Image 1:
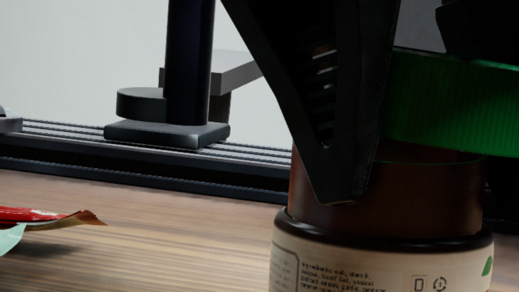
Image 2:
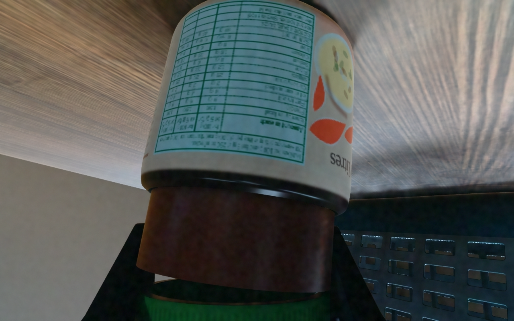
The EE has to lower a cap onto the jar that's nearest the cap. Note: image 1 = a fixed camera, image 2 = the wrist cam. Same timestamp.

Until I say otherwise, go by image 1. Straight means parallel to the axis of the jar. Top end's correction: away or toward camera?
toward
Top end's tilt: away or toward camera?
away
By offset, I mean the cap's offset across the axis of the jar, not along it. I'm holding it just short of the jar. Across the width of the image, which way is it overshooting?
To the right.
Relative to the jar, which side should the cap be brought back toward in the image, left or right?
Left
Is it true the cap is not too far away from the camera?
Yes
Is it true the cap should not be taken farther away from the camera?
No
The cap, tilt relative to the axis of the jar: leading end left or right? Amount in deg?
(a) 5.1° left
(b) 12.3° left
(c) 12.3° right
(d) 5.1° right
a
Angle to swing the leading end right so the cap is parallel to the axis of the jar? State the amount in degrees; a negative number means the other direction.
5.1
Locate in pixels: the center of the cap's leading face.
[435, 137]
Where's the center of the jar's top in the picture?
[389, 147]
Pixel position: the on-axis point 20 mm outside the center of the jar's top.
[395, 81]
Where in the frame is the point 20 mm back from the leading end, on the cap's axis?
[446, 70]
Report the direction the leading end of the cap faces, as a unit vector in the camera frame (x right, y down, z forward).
[-0.16, 0.98, 0.10]
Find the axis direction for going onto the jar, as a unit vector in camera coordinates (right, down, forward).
[-0.07, 0.99, 0.15]
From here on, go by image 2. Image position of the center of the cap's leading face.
[235, 286]
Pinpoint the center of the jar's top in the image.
[234, 274]
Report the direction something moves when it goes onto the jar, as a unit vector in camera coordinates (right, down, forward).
[0.12, -0.96, 0.25]
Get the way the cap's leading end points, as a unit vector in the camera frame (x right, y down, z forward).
[0.01, -0.97, 0.24]
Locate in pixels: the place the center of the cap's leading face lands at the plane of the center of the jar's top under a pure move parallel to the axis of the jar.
[237, 269]
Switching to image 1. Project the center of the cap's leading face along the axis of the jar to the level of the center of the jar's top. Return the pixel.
[433, 157]
